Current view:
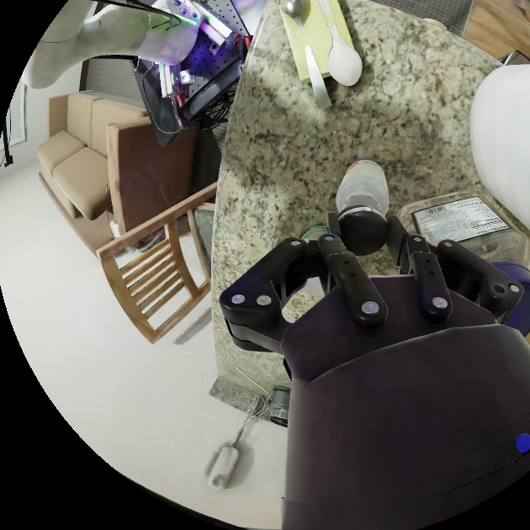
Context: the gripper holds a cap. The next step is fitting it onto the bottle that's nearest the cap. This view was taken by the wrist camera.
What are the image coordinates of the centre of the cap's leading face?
(360, 225)
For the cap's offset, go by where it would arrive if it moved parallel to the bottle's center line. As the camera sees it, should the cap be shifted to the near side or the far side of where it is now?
the near side
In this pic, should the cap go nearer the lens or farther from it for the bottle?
Nearer
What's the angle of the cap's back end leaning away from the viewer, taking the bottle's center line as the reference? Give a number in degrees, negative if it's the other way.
9
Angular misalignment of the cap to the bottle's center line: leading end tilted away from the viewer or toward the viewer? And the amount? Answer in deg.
9 degrees toward
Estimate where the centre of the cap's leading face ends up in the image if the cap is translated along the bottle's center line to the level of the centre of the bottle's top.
(361, 215)
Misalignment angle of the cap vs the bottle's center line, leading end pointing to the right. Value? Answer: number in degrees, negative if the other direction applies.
-11
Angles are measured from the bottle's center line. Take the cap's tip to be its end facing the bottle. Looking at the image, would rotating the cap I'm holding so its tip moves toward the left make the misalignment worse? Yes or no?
Yes
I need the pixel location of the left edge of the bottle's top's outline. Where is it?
(342, 209)
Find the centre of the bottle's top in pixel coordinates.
(361, 211)
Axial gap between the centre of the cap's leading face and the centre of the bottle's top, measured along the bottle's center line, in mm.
19 mm
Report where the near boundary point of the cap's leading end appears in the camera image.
(364, 202)
